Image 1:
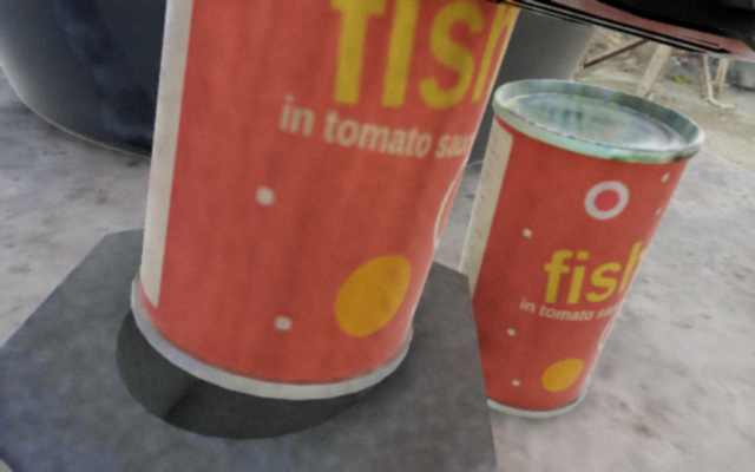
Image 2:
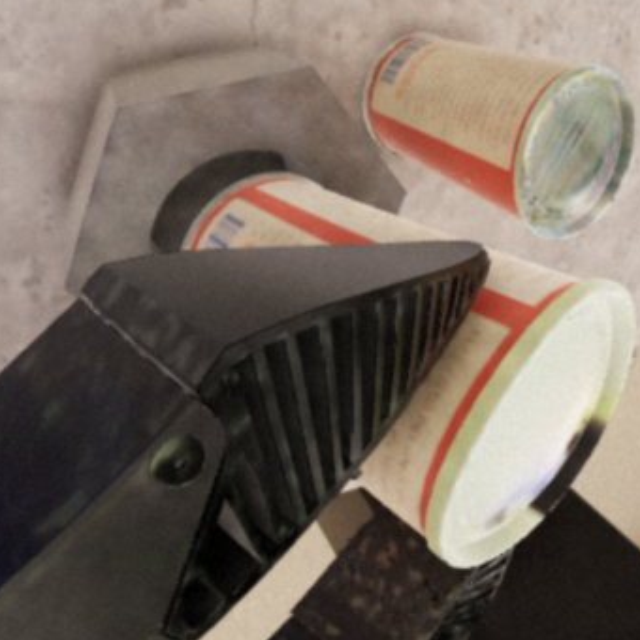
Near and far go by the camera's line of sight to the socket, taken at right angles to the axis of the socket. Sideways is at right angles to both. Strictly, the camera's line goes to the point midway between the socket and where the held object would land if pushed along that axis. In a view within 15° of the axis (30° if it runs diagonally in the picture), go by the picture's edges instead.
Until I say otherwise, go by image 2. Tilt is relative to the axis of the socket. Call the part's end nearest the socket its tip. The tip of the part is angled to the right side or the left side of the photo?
It is angled to the left side.
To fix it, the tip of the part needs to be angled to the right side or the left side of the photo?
It needs to be angled to the right side.
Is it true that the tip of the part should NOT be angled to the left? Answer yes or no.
yes
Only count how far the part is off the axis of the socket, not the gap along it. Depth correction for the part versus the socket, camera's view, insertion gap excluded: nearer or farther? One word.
nearer
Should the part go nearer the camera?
Yes
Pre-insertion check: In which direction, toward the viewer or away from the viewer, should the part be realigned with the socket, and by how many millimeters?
Toward the viewer, 4 mm
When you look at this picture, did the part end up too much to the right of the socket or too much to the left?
right
